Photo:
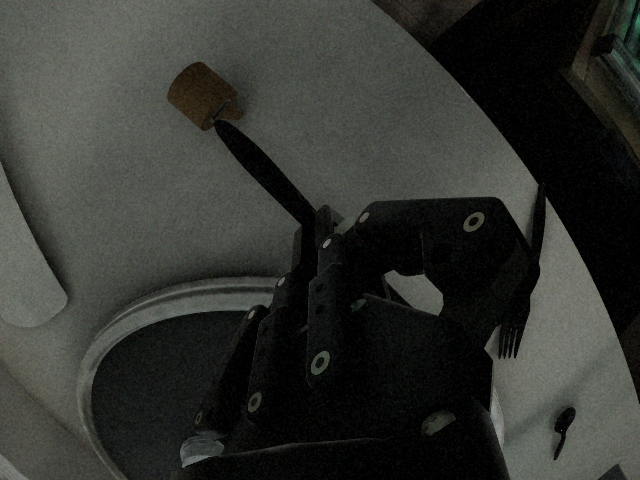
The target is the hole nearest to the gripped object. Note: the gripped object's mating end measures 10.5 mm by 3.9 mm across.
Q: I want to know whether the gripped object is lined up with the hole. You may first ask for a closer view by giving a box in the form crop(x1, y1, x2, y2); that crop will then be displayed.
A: crop(160, 60, 280, 180)
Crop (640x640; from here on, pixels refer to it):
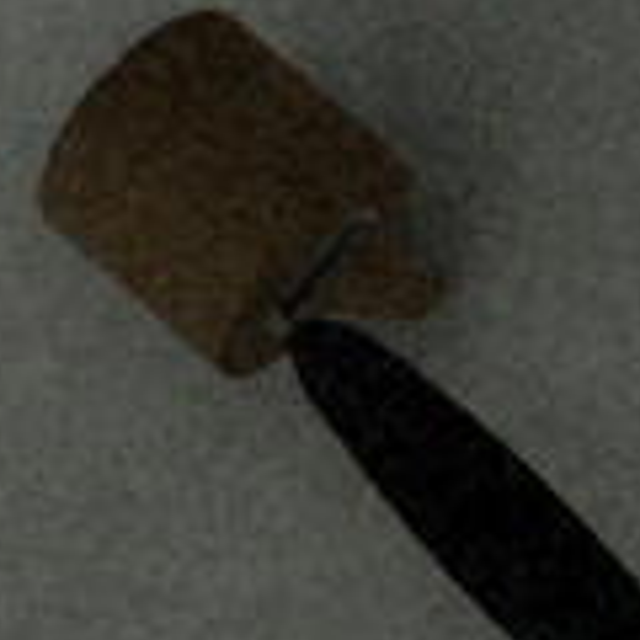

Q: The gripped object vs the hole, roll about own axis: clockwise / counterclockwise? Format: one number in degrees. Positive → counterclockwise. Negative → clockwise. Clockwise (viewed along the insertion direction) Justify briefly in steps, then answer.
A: Across its leading end, its midline runs from (285, 343) to (308, 312)
Matched to the hole, that would run from (282, 343) to (311, 312)
So it's rolled about 18° counterclockwise
=> 18

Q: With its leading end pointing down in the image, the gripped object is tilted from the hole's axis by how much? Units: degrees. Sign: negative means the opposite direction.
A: -4

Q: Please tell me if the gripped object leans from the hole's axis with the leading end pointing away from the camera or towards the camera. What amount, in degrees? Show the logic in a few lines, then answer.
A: If it were straight, the gripped object would be seen about 72° from end-on
It's seen about 73° from end-on
Its back end leans 73 - 72 = 1° away from the camera, so its leading end points towards the camera
=> towards, 1°

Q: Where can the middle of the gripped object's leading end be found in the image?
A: (296, 327)

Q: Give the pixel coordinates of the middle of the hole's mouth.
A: (319, 270)

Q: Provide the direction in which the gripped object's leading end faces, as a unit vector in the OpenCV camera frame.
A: [-0.69, -0.70, -0.19]

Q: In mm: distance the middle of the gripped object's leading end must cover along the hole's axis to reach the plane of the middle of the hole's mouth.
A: 3.5 mm

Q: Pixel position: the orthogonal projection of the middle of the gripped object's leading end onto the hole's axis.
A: (344, 292)

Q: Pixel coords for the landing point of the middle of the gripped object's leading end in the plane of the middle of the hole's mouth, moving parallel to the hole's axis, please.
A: (270, 305)
